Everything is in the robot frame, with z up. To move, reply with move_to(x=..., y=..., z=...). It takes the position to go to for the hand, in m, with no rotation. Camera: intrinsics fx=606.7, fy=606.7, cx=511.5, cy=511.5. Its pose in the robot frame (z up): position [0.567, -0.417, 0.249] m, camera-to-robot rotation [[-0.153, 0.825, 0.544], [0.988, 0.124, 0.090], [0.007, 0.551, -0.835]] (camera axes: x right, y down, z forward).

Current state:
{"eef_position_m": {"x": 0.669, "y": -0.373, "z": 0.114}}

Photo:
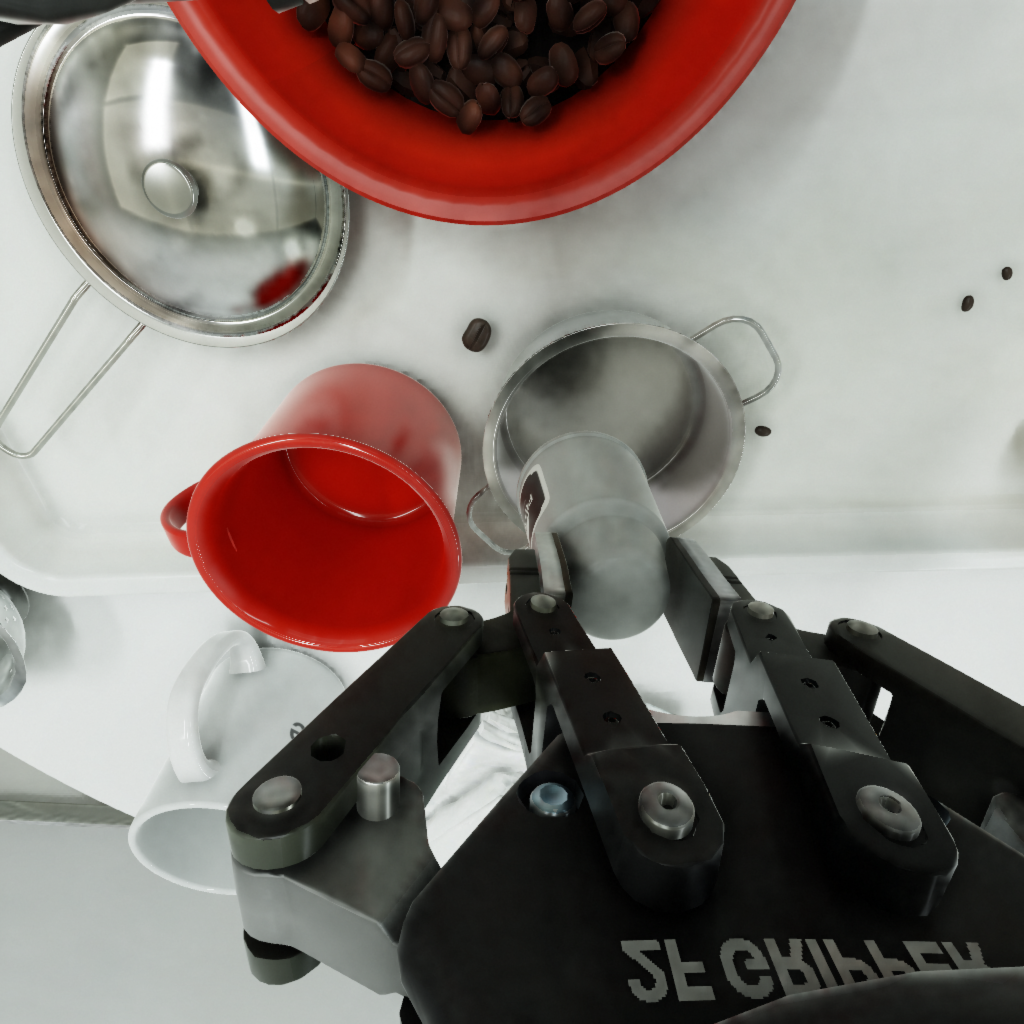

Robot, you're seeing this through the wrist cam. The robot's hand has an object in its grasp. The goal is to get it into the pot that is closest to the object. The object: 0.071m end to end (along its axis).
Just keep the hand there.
move_to(x=0.669, y=-0.373, z=0.114)
